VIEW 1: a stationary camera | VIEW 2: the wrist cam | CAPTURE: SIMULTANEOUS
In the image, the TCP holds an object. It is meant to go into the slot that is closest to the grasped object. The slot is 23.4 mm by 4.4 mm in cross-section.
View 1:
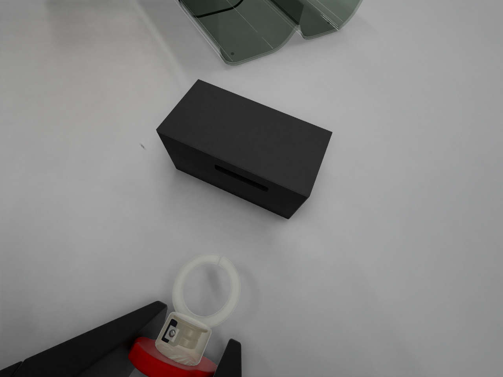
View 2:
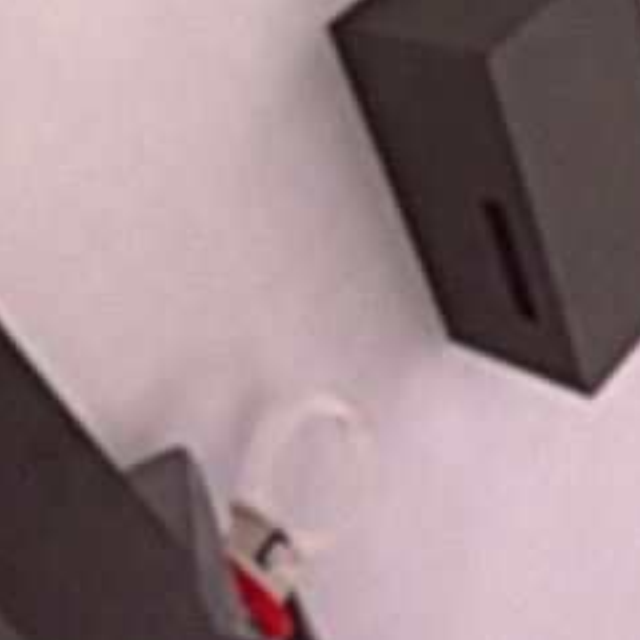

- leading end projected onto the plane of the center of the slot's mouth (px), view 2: (488, 281)
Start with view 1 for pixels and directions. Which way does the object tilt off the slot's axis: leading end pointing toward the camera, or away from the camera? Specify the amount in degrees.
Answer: away, 5.1°
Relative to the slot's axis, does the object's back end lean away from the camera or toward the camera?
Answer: toward
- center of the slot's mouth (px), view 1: (241, 178)
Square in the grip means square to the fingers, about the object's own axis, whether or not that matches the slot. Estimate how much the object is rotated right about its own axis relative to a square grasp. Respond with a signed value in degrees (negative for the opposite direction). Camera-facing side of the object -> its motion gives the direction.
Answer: -0.9
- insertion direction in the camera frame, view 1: [0.41, -0.82, 0.39]
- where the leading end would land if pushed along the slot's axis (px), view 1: (253, 190)
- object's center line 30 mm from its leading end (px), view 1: (177, 352)
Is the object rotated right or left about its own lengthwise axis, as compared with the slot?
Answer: left
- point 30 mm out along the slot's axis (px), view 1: (202, 249)
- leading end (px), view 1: (221, 256)
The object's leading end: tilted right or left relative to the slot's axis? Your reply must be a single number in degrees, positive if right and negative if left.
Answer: -1.4
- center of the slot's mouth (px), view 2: (510, 261)
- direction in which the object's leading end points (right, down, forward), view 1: [0.37, -0.80, 0.47]
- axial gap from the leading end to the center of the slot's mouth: 28.9 mm
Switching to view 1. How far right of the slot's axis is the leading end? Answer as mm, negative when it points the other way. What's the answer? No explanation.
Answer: 6.9
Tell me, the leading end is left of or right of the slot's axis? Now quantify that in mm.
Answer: right, 6.9 mm
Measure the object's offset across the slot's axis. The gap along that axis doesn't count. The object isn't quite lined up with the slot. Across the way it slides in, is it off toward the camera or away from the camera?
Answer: away
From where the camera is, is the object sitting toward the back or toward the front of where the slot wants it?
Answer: back
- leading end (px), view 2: (360, 413)
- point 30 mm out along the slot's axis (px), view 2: (372, 403)
